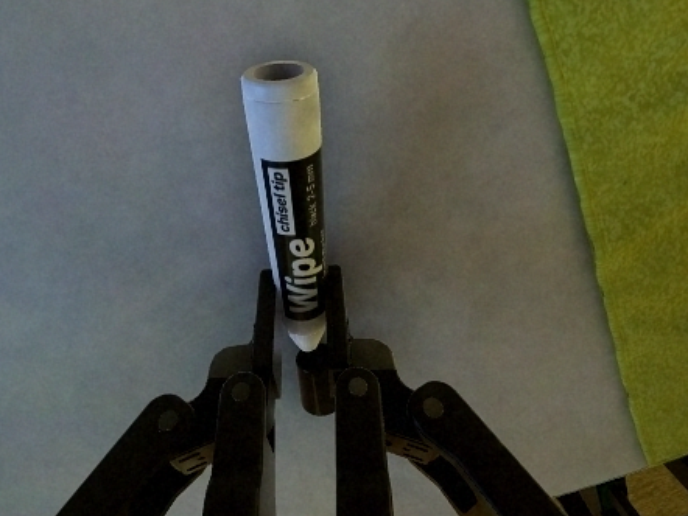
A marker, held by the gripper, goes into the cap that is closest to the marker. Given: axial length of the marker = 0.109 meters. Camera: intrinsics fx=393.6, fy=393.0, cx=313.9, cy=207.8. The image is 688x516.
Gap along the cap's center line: 8 mm
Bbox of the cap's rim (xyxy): [297, 344, 332, 370]
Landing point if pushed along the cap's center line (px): x=310, y=357
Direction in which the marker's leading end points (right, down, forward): [0.05, 0.80, 0.60]
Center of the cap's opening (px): x=315, y=356
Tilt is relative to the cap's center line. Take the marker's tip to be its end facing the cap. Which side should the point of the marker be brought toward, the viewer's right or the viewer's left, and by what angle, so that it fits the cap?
The viewer's right, 3°
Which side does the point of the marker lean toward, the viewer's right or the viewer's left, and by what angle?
The viewer's left, 3°
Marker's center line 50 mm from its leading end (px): x=298, y=252
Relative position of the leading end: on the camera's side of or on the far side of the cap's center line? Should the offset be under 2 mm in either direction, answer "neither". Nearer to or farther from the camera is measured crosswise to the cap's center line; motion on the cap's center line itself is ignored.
neither
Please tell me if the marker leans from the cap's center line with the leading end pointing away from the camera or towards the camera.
Away
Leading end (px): x=307, y=342
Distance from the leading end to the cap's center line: 2 mm
